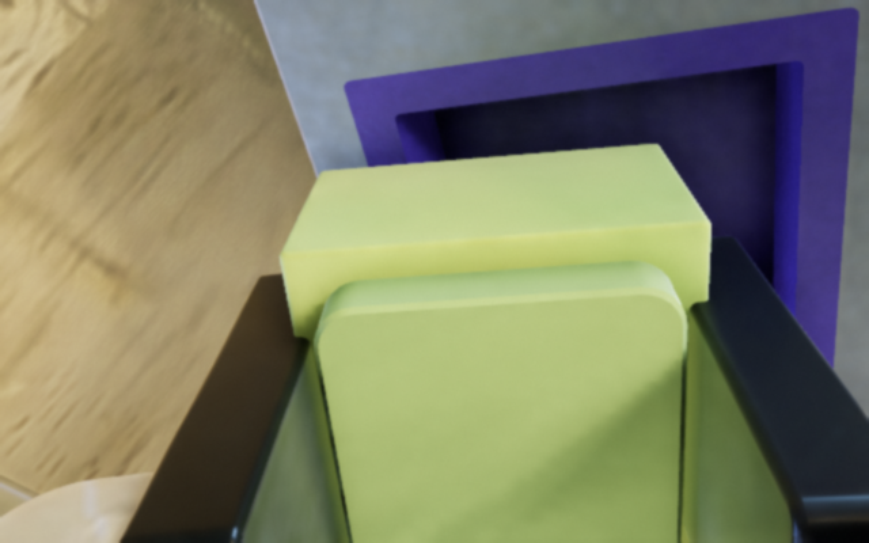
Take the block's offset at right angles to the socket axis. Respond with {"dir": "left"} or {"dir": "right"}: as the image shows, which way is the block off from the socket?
{"dir": "left"}
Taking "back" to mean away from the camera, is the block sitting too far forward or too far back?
too far back
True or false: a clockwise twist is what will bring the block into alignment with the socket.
False
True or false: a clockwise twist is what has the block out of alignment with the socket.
True
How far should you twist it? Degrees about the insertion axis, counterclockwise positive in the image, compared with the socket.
+5.9
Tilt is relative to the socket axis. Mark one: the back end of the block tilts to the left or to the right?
right
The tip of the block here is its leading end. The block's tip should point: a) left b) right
b
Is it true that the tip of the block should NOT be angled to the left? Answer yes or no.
yes
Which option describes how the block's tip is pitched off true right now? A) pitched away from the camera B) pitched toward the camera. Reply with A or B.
A
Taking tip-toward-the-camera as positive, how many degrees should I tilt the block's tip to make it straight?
13.1 degrees
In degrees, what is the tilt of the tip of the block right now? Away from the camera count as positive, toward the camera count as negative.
+13.1°
